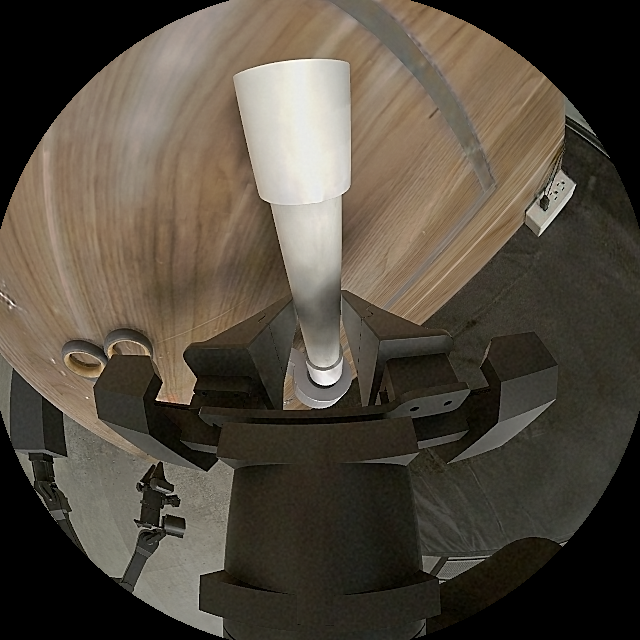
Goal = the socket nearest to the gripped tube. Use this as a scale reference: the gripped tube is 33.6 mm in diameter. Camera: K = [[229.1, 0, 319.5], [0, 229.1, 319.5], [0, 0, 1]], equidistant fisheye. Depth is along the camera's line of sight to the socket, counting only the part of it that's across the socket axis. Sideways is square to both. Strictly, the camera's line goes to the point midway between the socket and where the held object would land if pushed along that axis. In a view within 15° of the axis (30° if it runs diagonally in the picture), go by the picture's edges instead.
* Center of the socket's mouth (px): (323, 372)
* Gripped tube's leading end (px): (325, 369)
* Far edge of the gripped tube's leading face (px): (332, 356)
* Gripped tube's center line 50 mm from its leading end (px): (323, 349)
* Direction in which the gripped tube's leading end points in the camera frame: [0.06, 0.54, 0.84]
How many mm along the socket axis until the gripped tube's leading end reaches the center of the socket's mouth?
Unclear from this far: about 0 to 11 mm. A closer look would help.
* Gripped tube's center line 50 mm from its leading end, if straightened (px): (335, 349)
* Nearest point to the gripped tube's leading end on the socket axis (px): (323, 371)
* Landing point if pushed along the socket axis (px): (325, 371)
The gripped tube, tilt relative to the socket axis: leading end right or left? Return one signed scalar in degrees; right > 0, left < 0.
11
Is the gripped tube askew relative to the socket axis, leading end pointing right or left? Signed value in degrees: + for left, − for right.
-11
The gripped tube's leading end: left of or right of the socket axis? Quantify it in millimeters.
Right, 1 mm
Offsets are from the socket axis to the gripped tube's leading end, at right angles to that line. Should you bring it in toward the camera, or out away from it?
In toward the camera
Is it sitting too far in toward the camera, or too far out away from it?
Too far out away from it
